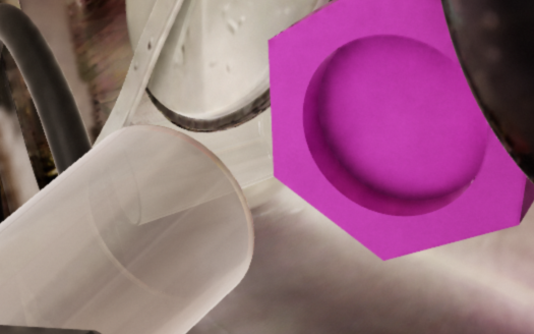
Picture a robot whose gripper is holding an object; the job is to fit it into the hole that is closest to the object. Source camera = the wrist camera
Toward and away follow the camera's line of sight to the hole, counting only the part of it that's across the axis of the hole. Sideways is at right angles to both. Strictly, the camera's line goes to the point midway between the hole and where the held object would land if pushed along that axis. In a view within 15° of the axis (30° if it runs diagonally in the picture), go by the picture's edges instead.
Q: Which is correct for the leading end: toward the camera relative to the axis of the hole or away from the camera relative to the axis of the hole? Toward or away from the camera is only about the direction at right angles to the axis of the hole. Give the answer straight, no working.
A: Away
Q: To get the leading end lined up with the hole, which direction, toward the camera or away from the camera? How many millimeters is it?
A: 32.2 mm toward
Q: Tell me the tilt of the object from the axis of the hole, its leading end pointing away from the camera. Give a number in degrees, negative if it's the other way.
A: 5
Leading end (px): (166, 217)
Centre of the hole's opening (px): (388, 130)
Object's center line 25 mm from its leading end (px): (124, 254)
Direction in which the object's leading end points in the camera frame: [0.48, -0.51, 0.71]
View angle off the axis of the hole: 31°
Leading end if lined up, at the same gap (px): (284, 234)
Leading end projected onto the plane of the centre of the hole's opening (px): (282, 123)
